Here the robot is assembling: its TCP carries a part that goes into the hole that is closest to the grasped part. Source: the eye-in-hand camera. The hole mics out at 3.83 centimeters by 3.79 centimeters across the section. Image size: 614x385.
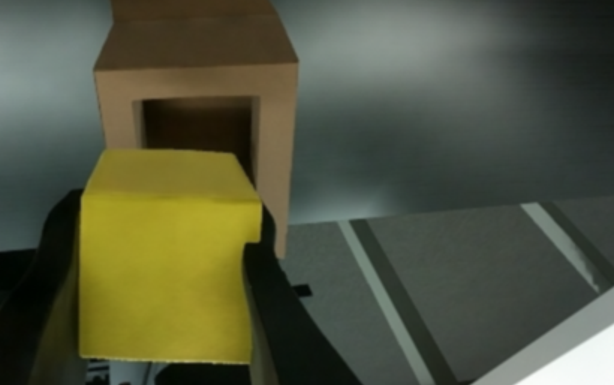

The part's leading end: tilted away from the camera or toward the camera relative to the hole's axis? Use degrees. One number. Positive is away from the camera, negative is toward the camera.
21

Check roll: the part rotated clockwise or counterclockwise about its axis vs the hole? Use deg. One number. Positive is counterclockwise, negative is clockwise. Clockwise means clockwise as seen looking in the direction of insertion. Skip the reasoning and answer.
-5

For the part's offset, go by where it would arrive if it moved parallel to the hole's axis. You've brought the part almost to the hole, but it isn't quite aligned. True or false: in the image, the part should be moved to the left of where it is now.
False

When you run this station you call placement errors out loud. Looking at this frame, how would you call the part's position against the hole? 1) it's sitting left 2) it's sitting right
1

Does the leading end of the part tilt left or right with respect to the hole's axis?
Left

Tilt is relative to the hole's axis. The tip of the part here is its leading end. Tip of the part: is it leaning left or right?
Left.

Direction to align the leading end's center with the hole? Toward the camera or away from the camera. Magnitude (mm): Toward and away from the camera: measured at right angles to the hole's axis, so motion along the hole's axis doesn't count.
Toward, 0.8 mm

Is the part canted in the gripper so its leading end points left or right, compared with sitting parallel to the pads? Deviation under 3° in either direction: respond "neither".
neither

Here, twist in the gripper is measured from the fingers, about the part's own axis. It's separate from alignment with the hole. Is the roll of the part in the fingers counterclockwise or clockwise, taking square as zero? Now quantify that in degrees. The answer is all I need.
Clockwise, 5°

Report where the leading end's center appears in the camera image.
(167, 211)

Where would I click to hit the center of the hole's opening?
(197, 149)

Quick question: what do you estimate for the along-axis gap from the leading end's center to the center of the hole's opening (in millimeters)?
27.7 mm

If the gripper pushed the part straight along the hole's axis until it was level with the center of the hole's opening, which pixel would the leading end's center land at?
(172, 150)

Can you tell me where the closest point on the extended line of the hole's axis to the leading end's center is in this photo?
(197, 210)
